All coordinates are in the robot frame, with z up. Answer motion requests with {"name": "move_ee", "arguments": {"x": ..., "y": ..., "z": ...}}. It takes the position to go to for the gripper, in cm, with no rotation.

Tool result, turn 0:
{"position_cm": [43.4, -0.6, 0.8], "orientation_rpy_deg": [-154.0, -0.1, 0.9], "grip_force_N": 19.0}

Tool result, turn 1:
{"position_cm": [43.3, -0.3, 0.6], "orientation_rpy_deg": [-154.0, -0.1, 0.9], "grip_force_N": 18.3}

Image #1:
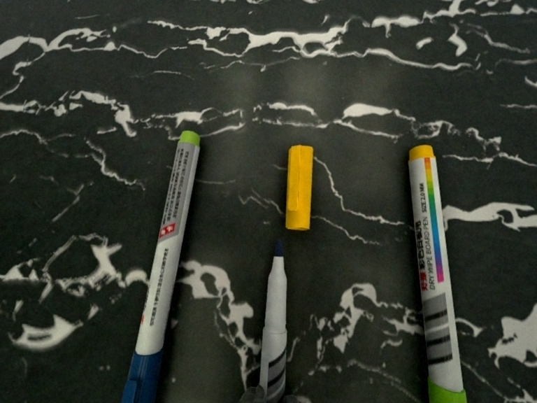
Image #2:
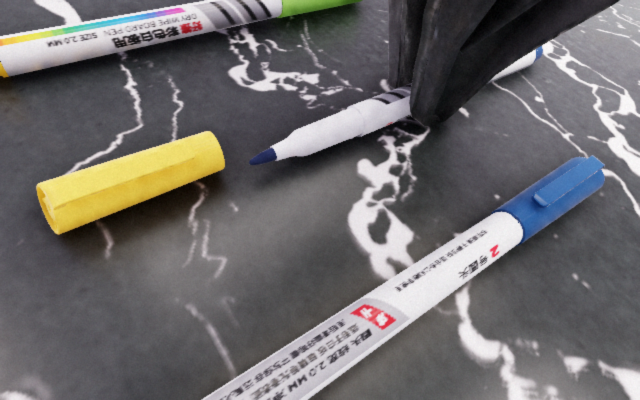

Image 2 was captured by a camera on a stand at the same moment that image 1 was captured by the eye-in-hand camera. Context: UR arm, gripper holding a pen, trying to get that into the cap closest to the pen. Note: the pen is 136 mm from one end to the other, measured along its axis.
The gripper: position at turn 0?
[43.4, -0.6, 0.8]
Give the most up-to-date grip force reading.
18.3 N
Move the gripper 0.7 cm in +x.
{"name": "move_ee", "arguments": {"x": 44.0, "y": -0.3, "z": 0.6}}
